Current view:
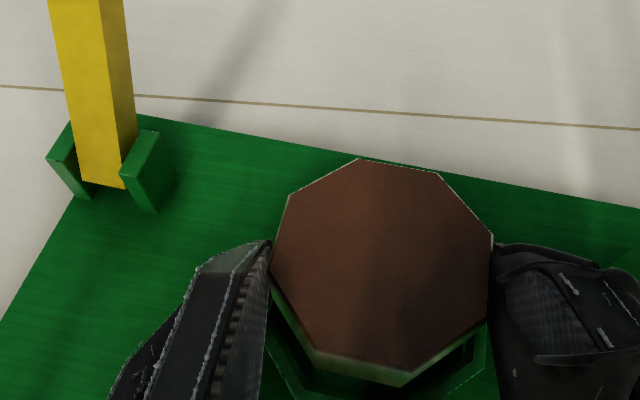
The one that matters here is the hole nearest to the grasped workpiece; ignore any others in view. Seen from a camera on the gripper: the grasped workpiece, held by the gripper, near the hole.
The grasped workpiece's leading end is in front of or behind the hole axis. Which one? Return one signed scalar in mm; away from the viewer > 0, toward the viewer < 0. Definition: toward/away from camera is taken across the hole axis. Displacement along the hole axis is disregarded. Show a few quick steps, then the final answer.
Leading end at (373,282), hole at (371,293)
Gap along the axis ≈ 1.7 mm
Pushed straight in, it lands at (373,284)
Its miss has a component of 8.4 px away from the viewer
Scale that way ≈ 3.98 px/mm
Offset = 8.4 / 3.98 = 2.1 mm
Final answer: 2.1

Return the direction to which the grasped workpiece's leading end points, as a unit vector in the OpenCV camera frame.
[0.00, 0.50, 0.87]

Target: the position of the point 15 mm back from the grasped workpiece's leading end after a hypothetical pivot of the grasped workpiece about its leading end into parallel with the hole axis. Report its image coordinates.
(381,255)

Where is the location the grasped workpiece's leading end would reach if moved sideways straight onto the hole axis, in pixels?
(372,290)

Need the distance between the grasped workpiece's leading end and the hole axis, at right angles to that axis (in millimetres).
2.1 mm
